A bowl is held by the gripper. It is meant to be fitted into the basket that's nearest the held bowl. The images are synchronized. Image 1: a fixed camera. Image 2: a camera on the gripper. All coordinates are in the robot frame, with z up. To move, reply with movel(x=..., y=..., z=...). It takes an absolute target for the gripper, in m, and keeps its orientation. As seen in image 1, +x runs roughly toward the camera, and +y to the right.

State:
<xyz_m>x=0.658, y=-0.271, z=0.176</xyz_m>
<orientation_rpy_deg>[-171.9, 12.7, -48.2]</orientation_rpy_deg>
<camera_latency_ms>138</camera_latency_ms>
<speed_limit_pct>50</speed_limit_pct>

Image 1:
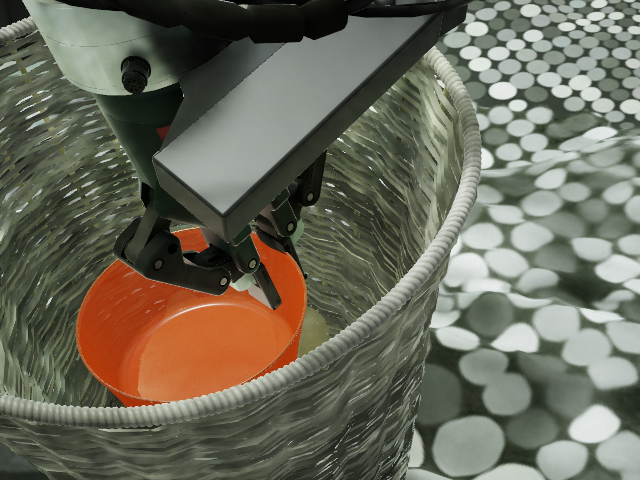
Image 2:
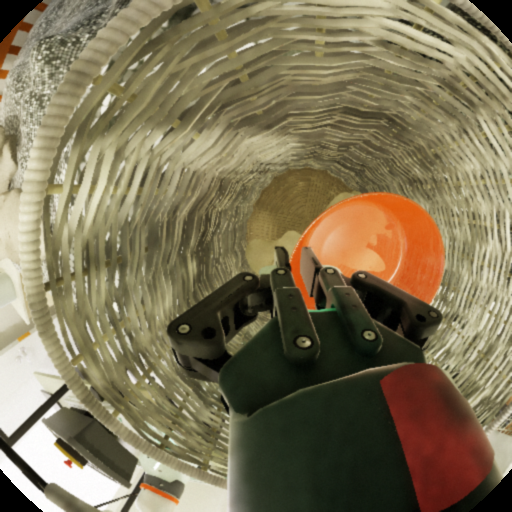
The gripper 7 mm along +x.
movel(x=0.665, y=-0.271, z=0.176)
